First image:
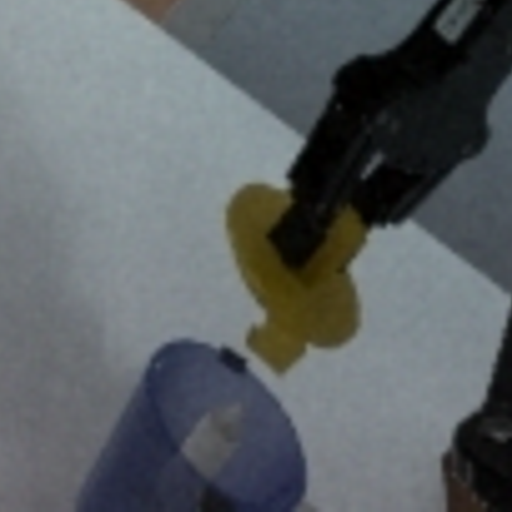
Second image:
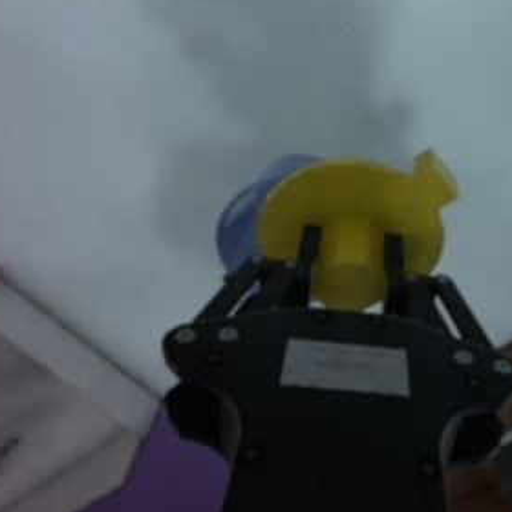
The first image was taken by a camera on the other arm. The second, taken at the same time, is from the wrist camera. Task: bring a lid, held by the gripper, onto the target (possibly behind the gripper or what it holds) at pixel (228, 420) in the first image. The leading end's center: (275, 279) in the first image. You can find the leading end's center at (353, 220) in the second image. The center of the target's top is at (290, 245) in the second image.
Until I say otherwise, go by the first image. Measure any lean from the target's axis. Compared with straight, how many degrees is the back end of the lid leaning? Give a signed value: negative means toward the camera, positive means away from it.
-5°
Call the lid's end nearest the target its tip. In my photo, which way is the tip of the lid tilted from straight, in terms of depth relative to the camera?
Away from the camera
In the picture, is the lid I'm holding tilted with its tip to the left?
Yes
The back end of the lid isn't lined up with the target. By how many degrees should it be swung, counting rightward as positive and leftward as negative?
-9°
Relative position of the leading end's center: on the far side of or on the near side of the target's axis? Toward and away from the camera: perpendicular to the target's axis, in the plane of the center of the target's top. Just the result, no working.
far side
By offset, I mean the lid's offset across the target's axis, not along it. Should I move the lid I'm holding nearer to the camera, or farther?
I should move it nearer.
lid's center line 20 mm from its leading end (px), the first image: (312, 244)
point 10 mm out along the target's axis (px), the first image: (247, 395)
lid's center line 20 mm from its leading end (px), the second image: (350, 255)
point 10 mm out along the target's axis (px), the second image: (288, 257)
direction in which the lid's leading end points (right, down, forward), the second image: [0.01, -0.59, 0.81]
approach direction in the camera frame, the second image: [-0.02, -0.43, 0.90]
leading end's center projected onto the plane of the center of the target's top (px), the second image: (354, 187)
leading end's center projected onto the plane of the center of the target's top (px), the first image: (227, 339)
